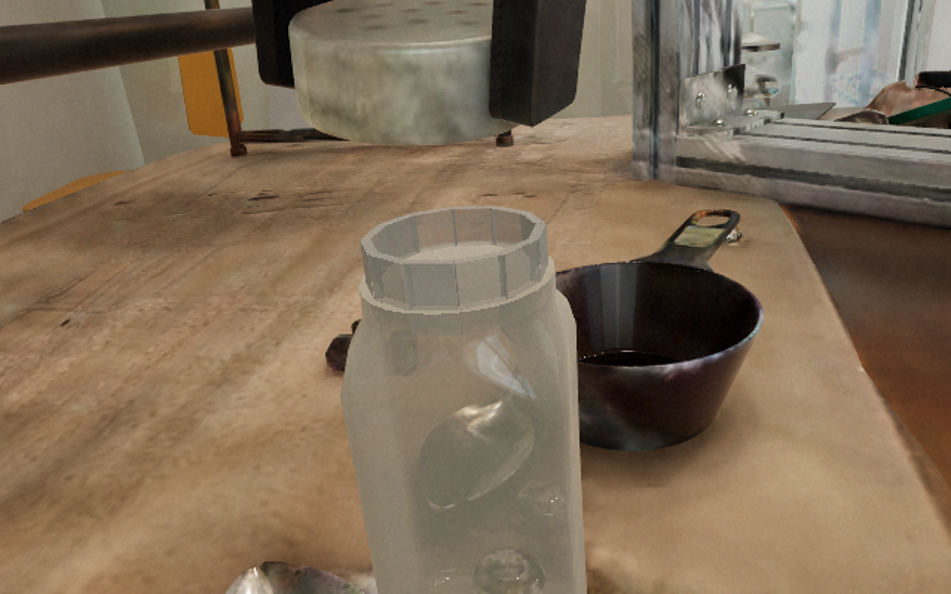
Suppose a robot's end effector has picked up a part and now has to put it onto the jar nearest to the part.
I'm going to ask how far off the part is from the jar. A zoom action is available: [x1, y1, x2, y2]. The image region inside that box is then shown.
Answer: [260, 0, 690, 430]
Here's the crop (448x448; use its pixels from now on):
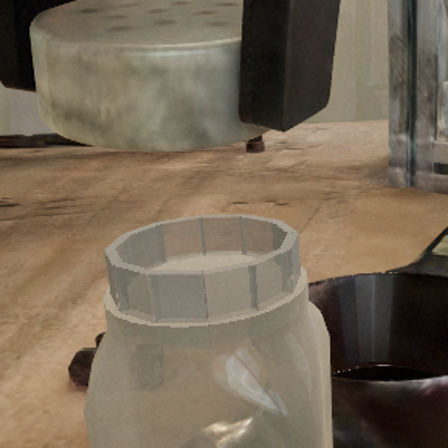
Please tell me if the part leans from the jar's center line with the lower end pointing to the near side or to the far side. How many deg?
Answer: 10° to the far side
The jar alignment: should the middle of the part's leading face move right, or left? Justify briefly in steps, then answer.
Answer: Lower end at (164, 111), jar at (201, 240)
Gap along the axis ≈ 24.0 mm
Pushed straight on, it lands at (180, 247)
Its miss has a component of 21.8 px left
Scale that way ≈ 5.53 px/mm
Offset = 21.8 / 5.53 = 3.9 mm
Final answer: right
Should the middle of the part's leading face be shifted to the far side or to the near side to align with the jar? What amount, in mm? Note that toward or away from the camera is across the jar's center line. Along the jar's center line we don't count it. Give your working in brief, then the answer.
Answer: Lower end at (164, 111), jar at (201, 240)
Gap along the axis ≈ 24.0 mm
Pushed straight on, it lands at (180, 247)
Its miss has a component of 4.1 px to the near side
Scale that way ≈ 1.68 px/mm
Offset = 4.1 / 1.68 = 2.4 mm
Final answer: 2.4 mm to the far side
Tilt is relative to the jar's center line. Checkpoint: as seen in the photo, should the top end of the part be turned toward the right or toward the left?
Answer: left
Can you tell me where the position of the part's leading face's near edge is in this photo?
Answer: (165, 155)
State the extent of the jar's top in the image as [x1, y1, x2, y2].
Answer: [105, 213, 298, 274]
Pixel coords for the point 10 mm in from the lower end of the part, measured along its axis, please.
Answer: (162, 50)
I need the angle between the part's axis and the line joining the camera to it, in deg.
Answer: 72
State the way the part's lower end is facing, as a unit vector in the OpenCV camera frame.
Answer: [-0.01, 0.85, 0.53]
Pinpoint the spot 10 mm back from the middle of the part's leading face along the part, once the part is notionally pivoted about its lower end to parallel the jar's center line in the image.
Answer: (157, 49)
